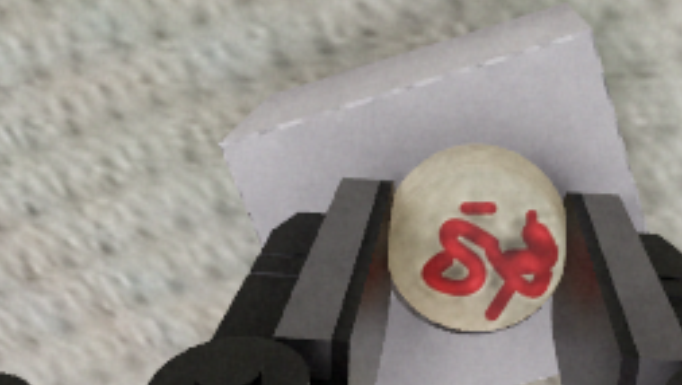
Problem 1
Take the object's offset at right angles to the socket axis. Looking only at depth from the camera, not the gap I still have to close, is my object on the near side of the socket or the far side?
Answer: It's on the near side.
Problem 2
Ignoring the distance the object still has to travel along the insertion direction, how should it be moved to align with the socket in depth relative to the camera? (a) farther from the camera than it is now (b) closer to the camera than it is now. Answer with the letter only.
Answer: a
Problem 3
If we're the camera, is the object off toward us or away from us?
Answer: toward us
